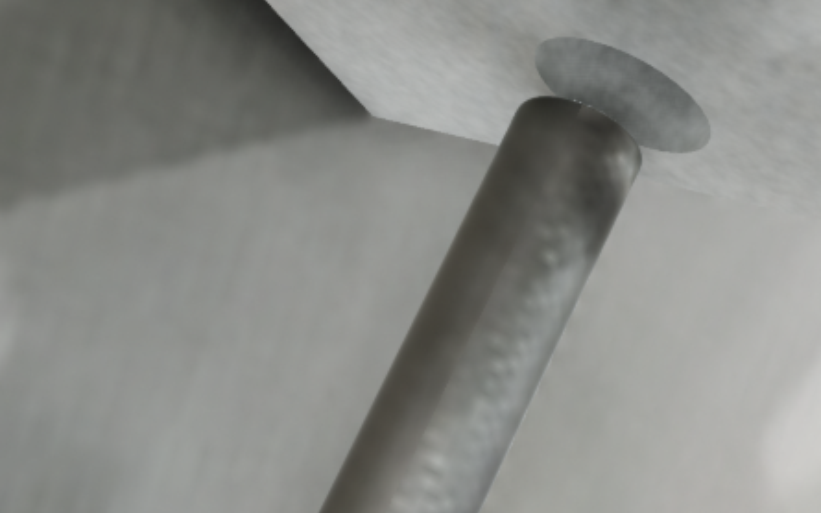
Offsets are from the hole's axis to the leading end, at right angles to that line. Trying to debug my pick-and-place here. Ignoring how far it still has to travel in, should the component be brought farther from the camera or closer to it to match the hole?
Closer

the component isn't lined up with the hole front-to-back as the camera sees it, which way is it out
back, away from the camera

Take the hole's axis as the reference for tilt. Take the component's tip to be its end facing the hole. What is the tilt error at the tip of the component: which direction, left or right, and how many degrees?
Left, 3°

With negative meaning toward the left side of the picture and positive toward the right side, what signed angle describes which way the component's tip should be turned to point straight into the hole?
+3°

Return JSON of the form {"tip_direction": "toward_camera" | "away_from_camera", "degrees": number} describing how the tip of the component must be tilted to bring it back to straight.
{"tip_direction": "toward_camera", "degrees": 4}

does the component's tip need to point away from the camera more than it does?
no

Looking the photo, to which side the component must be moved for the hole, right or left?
Right
